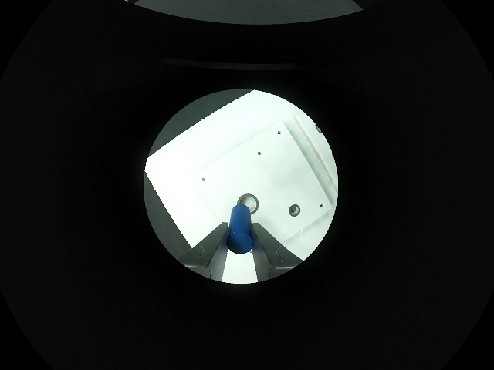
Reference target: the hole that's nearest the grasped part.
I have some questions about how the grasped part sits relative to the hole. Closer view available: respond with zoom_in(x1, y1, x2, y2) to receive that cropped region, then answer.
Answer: zoom_in(190, 170, 290, 270)
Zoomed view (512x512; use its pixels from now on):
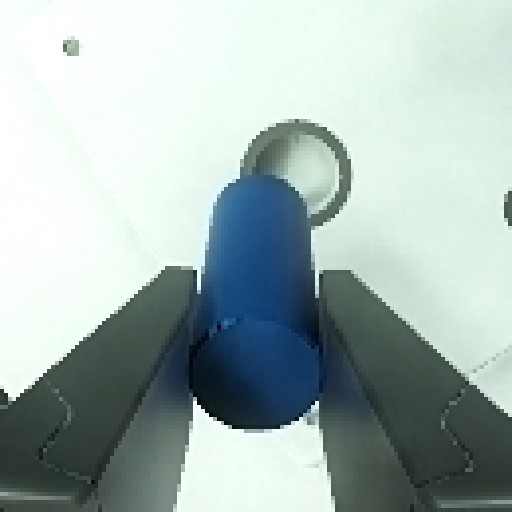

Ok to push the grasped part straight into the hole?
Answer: No. Tilt the grasped part's tail end 11° toward the top of the picture, pivoting on its leading end. Move the grasped part 7 mm right and 2 mm toward the top of the picture. Then push it straight in.
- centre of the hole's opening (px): (296, 176)
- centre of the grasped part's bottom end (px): (259, 219)
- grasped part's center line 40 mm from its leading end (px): (256, 339)
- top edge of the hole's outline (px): (296, 132)
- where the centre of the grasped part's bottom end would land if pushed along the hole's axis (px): (261, 188)
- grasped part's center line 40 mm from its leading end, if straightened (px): (257, 281)
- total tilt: 11°
